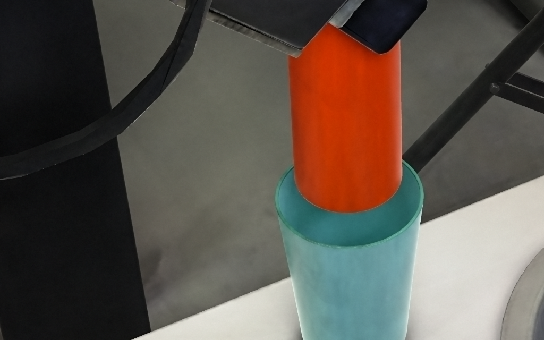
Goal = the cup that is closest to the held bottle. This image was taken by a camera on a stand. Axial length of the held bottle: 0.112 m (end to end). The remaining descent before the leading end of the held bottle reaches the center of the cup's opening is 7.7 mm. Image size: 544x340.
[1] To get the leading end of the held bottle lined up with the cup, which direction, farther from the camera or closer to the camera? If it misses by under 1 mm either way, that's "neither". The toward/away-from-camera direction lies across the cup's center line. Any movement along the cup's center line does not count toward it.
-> neither

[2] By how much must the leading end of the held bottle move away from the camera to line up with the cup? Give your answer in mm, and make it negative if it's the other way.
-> -0.2

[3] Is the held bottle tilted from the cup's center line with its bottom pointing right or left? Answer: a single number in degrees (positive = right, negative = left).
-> 0

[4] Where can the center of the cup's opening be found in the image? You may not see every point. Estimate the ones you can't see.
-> [349, 194]

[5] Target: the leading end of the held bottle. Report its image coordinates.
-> [348, 177]

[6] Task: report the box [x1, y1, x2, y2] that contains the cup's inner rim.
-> [278, 146, 420, 245]

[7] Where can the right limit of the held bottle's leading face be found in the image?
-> [402, 175]

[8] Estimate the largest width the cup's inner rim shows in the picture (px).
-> 142 px

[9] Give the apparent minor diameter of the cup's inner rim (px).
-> 99 px

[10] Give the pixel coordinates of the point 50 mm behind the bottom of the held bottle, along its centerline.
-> [344, 58]

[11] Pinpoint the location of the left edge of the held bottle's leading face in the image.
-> [294, 179]

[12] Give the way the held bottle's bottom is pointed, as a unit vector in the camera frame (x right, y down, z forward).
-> [0.05, 0.73, 0.68]

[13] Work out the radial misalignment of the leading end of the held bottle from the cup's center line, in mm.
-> 0.2 mm
